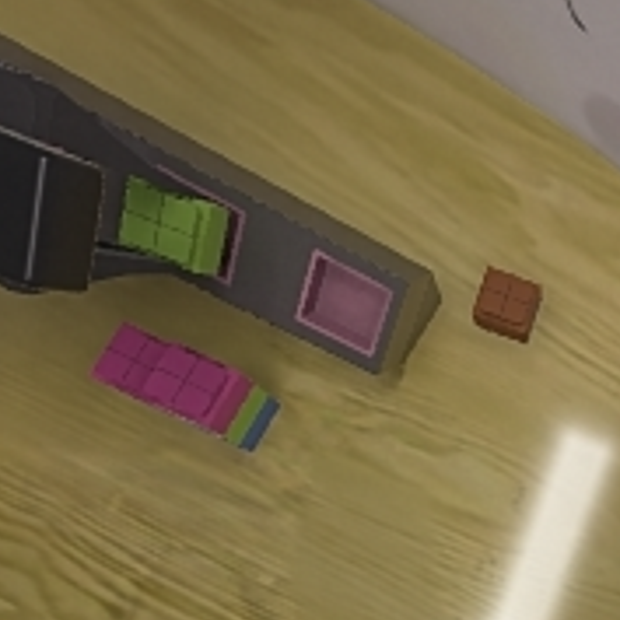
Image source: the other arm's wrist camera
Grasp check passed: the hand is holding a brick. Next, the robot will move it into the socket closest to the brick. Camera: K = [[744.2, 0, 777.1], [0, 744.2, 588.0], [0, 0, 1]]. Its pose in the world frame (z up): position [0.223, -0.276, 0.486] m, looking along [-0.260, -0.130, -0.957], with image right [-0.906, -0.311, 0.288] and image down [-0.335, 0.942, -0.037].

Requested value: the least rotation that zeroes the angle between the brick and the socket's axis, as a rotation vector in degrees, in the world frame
[-14, 4, -3]

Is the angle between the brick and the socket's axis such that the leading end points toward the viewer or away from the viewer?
away

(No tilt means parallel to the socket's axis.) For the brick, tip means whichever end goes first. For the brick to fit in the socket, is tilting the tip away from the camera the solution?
No

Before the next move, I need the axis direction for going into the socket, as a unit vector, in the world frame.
[0.00, -0.59, -0.81]

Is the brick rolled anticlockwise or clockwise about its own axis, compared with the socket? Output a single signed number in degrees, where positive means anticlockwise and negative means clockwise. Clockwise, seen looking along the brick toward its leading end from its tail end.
7

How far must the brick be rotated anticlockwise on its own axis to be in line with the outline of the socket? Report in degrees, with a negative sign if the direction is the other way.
-7

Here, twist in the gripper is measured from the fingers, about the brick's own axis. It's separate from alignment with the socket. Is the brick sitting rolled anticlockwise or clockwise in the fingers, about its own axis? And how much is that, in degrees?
0 deg

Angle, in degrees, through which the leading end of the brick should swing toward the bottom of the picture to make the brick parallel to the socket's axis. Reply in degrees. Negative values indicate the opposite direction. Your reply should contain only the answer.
-9

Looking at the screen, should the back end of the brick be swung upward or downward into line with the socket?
downward

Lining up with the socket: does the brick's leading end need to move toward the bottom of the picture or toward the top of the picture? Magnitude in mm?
0.4 mm down

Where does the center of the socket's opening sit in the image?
[194, 227]

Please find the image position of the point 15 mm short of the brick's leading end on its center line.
[169, 225]

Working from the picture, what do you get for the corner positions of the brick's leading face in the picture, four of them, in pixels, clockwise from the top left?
[152, 178], [229, 210], [216, 275], [141, 246]

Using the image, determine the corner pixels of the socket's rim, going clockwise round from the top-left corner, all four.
[160, 171], [240, 213], [226, 279], [149, 240]

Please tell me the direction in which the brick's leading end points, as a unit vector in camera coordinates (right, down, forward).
[-0.22, -0.34, 0.91]

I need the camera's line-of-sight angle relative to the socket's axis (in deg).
33

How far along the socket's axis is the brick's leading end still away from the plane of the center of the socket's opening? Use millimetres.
Hard to tell at this size: about 0 to 19 mm. A closer look would help.

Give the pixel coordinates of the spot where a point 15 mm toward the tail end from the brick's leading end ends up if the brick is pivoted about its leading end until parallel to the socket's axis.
[165, 232]

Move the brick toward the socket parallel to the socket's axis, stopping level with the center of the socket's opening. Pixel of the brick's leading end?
[194, 226]
